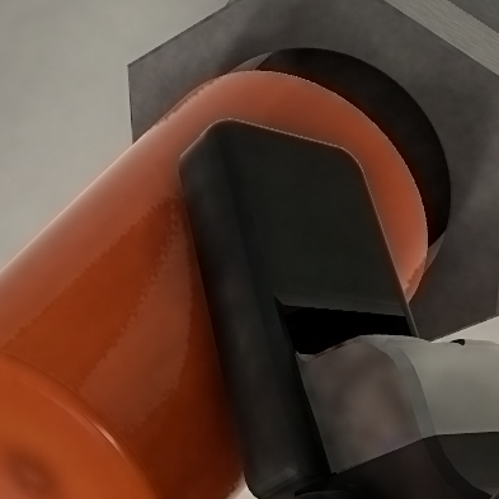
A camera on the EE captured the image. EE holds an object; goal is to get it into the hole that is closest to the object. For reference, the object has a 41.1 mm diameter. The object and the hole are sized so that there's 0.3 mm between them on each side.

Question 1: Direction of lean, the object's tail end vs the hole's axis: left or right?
left
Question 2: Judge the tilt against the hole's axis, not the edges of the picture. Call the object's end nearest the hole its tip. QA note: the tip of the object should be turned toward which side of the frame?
Left
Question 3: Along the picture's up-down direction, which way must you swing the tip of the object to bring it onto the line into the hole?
Downward
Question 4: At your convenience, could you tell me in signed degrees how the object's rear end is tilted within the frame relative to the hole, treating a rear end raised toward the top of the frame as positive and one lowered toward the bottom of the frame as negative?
-11°
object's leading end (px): x=285, y=214
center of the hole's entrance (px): x=310, y=189
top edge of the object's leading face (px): x=267, y=69
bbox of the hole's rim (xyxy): [181, 47, 450, 318]
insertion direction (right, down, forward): [0.26, -0.32, 0.91]
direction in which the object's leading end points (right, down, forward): [0.41, -0.48, 0.78]
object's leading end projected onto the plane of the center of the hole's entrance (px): x=310, y=189
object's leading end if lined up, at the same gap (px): x=285, y=214
